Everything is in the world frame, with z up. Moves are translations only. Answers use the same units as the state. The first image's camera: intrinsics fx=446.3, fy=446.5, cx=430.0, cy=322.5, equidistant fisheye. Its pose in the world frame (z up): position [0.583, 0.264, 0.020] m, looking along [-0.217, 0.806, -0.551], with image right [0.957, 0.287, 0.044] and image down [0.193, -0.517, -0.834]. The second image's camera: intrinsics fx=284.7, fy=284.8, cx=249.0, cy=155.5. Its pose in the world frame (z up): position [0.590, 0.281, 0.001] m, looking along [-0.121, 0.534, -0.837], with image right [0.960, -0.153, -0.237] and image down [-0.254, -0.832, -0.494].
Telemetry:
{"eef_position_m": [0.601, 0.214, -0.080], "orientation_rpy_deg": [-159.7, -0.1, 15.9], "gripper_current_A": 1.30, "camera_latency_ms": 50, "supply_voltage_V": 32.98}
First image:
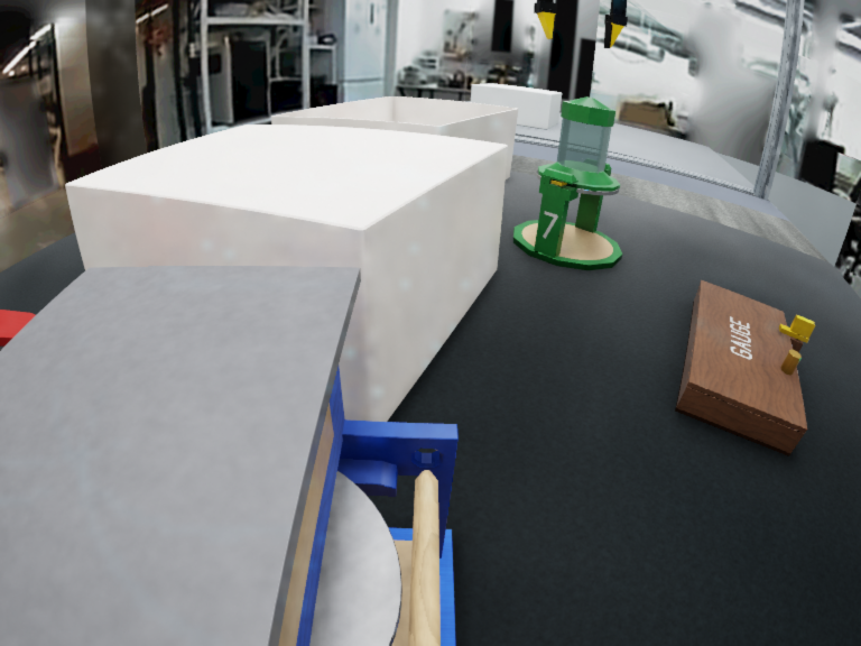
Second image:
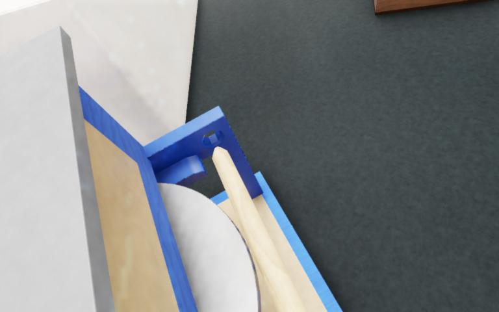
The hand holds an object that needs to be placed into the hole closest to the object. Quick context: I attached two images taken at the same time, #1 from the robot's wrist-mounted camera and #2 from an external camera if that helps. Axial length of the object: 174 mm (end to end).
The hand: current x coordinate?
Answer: 0.601
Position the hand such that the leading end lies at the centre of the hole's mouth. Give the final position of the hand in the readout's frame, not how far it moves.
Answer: [0.599, 0.222, -0.082]
